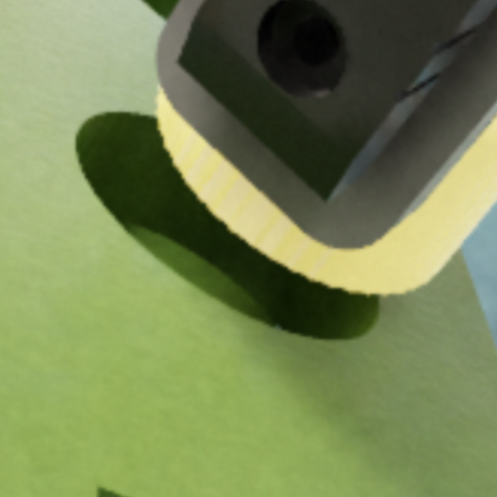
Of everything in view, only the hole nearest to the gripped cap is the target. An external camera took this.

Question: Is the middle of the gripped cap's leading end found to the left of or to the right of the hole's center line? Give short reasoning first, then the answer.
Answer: Leading end at (306, 170), hole at (235, 221)
Gap along the axis ≈ 6.2 mm
Pushed straight in, it lands at (270, 222)
Its miss has a component of 29.9 px right
Scale that way ≈ 11.15 px/mm
Offset = 29.9 / 11.15 = 2.7 mm
Final answer: right
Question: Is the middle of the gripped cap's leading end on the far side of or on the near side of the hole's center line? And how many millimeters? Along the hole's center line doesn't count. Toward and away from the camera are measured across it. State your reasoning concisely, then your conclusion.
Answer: Leading end at (306, 170), hole at (235, 221)
Gap along the axis ≈ 6.2 mm
Pushed straight in, it lands at (270, 222)
Its miss has a component of 19.0 px to the far side
Scale that way ≈ 4.18 px/mm
Offset = 19.0 / 4.18 = 4.5 mm
Final answer: far side, 4.5 mm
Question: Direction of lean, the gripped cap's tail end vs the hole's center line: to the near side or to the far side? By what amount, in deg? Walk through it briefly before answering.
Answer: If it were straight, the gripped cap would be seen about 71° from end-on
It's seen about 59° from end-on
Its tail end leans 71 - 59 = 12° to the near side, so its leading end points to the far side
Final answer: near side, 12°
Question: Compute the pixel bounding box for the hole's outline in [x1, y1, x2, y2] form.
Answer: [75, 111, 379, 340]
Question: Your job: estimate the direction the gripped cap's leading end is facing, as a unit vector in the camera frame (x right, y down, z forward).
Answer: [-0.55, 0.63, 0.55]
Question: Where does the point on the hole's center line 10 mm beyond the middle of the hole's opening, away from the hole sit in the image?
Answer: (295, 133)
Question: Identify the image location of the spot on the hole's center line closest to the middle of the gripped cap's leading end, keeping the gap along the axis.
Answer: (272, 167)
